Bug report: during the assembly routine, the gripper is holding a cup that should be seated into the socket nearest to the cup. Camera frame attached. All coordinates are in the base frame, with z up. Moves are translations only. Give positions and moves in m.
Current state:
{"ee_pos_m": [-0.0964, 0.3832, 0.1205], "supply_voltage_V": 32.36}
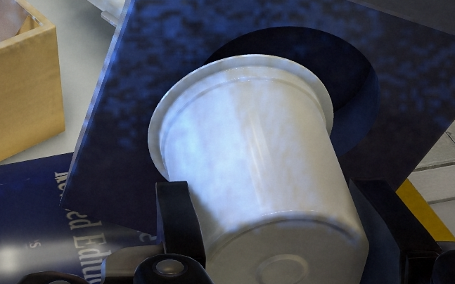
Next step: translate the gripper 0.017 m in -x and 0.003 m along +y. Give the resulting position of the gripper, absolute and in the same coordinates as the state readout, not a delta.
[-0.1134, 0.3862, 0.1205]
